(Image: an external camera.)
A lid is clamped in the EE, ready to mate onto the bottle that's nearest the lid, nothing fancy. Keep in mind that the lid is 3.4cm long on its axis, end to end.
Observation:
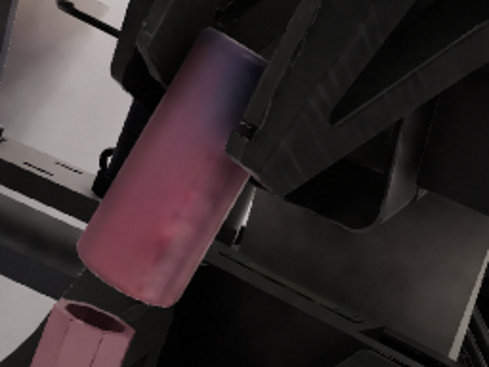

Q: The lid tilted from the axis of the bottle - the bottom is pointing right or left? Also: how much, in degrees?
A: left, 8°
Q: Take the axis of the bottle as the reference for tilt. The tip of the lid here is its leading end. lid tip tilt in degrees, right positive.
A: -8
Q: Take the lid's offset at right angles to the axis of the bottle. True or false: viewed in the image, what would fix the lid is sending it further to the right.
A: False
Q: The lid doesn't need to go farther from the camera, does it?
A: No, it doesn't.
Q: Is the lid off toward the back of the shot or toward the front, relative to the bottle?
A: Toward the back
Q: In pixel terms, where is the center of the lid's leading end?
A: (124, 277)
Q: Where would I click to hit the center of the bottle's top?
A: (95, 317)
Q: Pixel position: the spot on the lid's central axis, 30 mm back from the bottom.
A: (239, 80)
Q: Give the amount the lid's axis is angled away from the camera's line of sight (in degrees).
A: 75°
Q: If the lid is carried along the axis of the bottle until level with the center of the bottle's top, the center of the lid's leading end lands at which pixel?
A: (108, 319)
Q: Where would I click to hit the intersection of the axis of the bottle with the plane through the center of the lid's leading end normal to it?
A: (111, 275)
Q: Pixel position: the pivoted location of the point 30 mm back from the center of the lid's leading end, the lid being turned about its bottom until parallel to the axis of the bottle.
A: (208, 63)
